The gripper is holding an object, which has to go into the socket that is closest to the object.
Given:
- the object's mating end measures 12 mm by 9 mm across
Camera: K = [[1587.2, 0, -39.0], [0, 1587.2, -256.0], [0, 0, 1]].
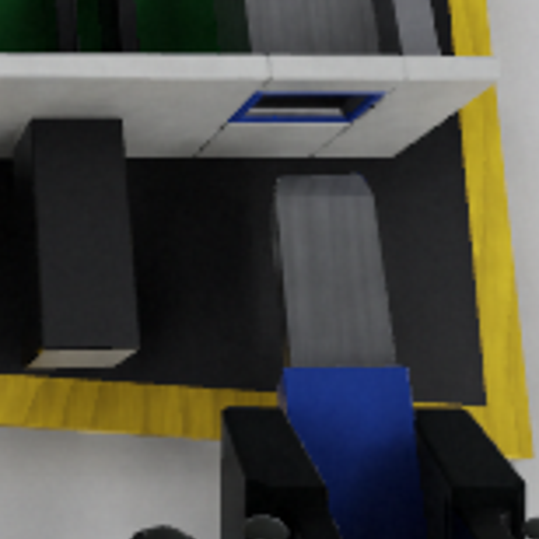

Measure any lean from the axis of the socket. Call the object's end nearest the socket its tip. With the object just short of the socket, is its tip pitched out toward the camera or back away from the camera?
Back away from the camera

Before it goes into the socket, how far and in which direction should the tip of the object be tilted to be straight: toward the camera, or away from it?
5.2° toward the camera

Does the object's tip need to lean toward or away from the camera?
It needs to lean toward the camera.
